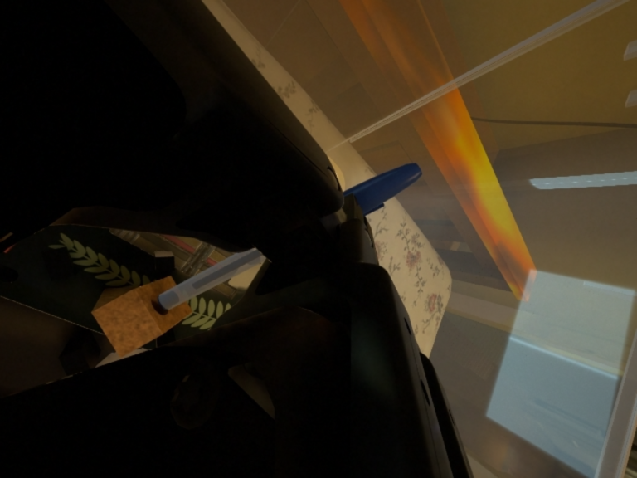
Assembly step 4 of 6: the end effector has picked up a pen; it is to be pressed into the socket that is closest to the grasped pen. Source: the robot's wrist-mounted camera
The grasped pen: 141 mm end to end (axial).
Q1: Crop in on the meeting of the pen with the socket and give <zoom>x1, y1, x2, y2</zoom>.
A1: <zoom>120, 260, 220, 360</zoom>
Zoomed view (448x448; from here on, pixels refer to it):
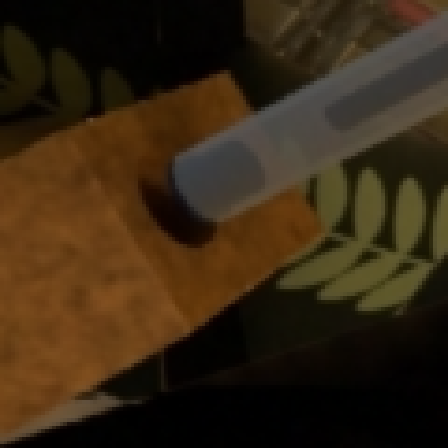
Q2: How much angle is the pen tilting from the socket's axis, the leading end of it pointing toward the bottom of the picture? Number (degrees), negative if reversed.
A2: -1
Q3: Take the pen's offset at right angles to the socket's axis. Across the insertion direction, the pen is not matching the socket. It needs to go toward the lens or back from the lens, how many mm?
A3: Back from the lens, 2.2 mm.
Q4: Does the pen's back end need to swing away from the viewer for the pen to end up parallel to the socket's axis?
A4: yes
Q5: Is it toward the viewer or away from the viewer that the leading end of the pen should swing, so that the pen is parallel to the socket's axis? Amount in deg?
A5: 16° toward
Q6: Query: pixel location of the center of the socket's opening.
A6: x=177, y=198
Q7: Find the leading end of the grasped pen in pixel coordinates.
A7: x=190, y=192
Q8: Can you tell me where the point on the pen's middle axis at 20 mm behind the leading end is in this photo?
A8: x=311, y=129
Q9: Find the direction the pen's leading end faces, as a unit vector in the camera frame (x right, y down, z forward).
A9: [-0.86, 0.43, 0.27]
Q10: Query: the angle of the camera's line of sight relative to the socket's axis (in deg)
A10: 56
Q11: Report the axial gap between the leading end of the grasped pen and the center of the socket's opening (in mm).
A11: 3.1
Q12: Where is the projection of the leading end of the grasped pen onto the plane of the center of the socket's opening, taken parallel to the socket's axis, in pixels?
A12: x=167, y=205
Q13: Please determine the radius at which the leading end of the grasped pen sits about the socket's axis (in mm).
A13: 2.2
